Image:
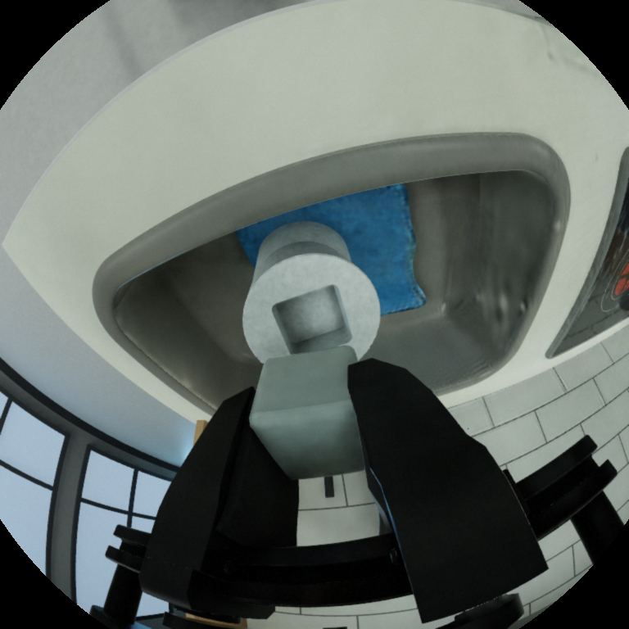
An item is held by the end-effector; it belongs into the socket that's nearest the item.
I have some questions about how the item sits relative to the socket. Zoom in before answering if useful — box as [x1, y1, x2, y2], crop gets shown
[140, 240, 380, 480]
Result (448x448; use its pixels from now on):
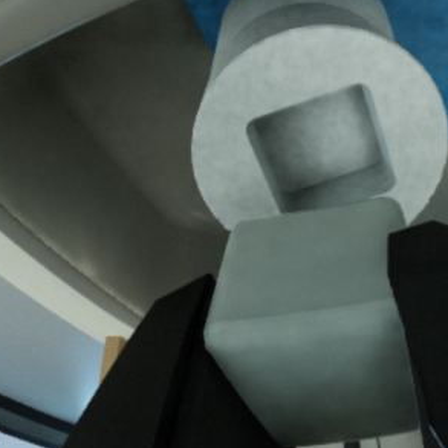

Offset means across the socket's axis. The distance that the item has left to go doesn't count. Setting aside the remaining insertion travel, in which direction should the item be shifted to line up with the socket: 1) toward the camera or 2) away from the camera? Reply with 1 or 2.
1

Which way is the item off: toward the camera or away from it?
Away from the camera, 1.3 mm.

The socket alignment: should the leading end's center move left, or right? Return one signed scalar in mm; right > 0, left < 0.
+4.2

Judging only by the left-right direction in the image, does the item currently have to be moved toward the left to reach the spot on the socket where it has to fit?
No

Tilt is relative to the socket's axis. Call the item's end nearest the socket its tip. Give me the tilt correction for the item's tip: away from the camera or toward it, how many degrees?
Toward the camera, 2°

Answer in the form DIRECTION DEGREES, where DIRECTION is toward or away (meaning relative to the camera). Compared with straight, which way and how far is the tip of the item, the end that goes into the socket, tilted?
away 2

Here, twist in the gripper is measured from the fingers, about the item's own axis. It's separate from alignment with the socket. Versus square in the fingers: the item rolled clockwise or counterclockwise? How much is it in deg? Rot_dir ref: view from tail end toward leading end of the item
clockwise, 8°

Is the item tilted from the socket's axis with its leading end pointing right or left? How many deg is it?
right, 6°

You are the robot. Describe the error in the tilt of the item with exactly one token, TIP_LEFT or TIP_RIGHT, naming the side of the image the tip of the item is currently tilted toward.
TIP_RIGHT

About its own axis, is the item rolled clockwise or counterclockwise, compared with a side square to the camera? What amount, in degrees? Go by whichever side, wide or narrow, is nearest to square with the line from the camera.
counterclockwise, 10°

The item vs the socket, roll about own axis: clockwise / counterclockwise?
clockwise
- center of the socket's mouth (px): [324, 157]
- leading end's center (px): [328, 269]
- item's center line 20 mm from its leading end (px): [330, 369]
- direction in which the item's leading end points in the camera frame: [-0.01, -0.39, 0.92]
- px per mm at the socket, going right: 4.6
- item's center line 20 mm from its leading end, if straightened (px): [350, 369]
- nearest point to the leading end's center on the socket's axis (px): [353, 256]
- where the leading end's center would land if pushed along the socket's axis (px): [307, 167]
